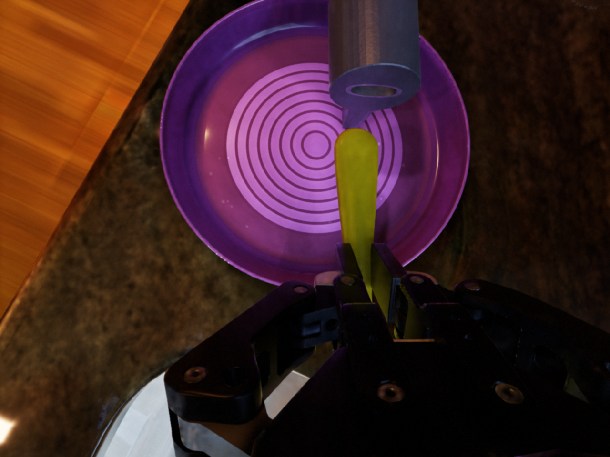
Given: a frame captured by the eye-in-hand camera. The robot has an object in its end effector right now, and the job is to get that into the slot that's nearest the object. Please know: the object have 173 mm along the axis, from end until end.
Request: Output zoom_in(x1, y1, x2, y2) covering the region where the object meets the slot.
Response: zoom_in(230, 30, 500, 300)
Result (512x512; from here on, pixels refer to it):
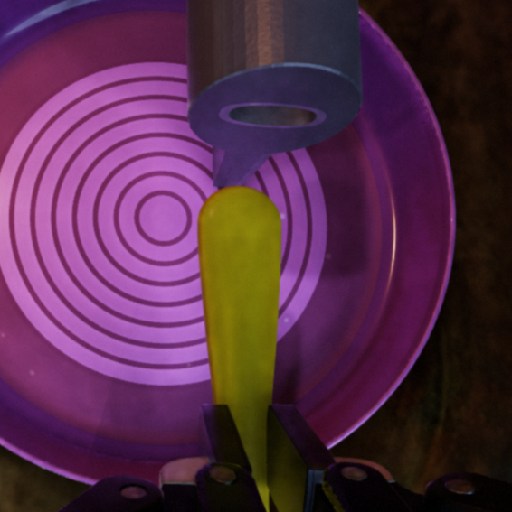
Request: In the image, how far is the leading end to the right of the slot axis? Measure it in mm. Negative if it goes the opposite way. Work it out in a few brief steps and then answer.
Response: Leading end at (238, 186), slot at (272, 115)
Gap along the axis ≈ 19.5 mm
Pushed straight in, it lands at (237, 118)
Its miss has a component of 35.7 px to the left
Scale that way ≈ 3.72 px/mm
Offset = 35.7 / 3.72 = 9.6 mm
Answer: -9.6
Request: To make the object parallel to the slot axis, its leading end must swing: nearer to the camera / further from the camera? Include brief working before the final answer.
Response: If it were straight, the object would be seen about 67° from end-on
It's seen about 73° from end-on
Its back end leans 73 - 67 = 6° further from the camera, so its leading end points nearer to the camera
Answer: further
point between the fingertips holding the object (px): (243, 440)
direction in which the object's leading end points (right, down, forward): [-0.01, -1.00, 0.02]
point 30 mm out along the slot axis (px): (275, 221)
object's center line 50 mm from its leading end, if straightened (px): (242, 368)
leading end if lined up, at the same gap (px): (274, 184)
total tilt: 6 deg
